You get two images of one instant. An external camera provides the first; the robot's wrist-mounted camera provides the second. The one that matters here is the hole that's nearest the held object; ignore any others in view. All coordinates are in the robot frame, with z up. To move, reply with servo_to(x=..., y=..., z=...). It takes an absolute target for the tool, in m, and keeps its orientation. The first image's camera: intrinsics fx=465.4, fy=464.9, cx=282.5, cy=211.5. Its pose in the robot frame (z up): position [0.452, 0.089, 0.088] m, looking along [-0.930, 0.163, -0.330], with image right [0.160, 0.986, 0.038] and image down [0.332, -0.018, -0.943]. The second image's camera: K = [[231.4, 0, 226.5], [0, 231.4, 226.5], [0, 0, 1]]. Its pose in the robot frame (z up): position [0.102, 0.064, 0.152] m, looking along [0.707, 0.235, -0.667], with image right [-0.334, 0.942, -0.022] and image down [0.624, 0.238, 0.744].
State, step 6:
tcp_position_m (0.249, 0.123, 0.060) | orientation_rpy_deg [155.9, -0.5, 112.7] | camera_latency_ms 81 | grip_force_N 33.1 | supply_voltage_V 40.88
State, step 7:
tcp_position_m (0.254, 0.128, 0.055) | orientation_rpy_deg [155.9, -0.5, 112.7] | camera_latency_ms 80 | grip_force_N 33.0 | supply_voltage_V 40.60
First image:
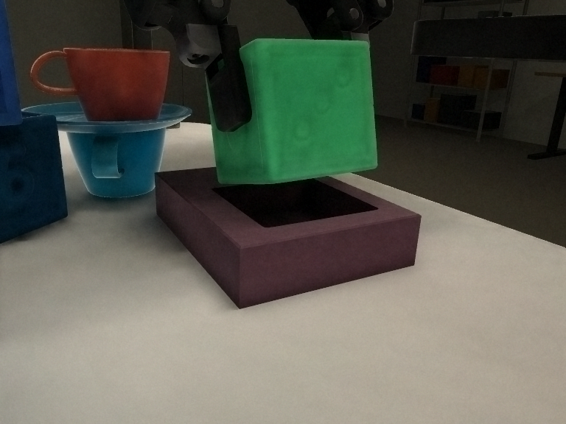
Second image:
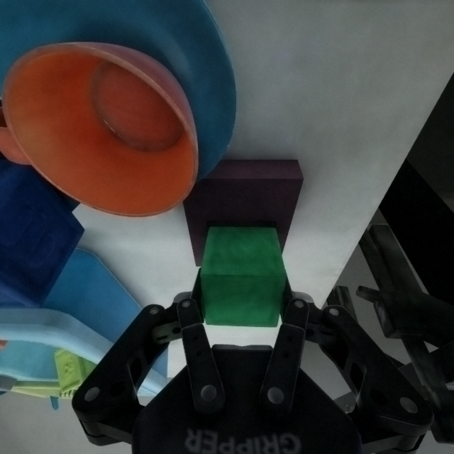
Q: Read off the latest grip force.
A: 33.0 N
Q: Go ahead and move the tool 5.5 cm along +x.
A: servo_to(x=0.309, y=0.128, z=0.055)
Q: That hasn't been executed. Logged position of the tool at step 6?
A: (0.249, 0.123, 0.060)
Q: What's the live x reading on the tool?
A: 0.254 m
